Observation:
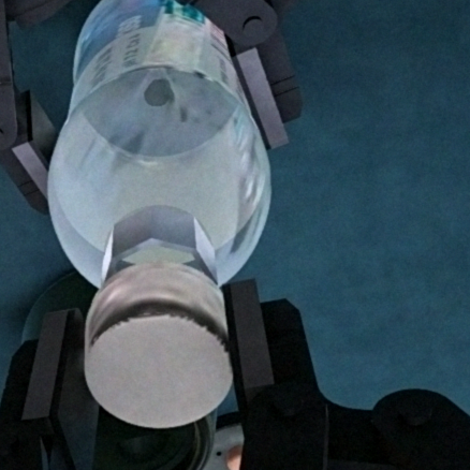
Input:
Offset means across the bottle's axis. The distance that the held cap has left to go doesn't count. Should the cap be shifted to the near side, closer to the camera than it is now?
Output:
Yes
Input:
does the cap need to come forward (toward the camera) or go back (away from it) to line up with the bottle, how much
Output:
forward, 4 mm
